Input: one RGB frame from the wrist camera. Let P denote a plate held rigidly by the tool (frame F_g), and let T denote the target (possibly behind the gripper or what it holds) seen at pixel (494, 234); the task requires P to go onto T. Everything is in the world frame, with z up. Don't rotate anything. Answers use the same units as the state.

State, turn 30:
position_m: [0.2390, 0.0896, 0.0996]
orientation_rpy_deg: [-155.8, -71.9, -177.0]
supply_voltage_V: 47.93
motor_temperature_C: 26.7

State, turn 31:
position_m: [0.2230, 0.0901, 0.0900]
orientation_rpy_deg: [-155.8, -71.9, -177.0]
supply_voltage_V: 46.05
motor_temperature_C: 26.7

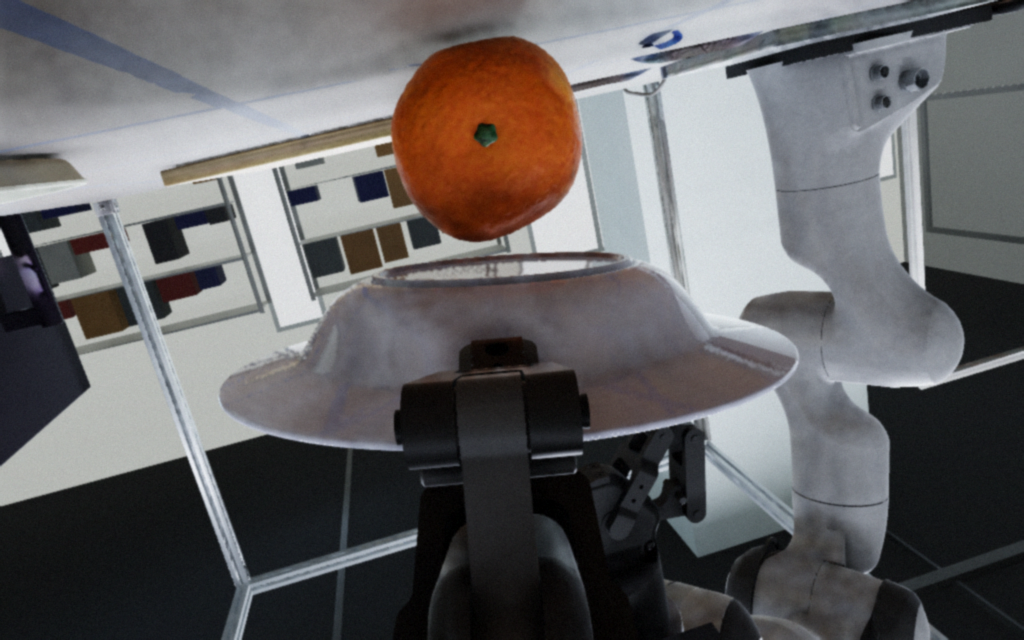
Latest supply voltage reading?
46.05 V
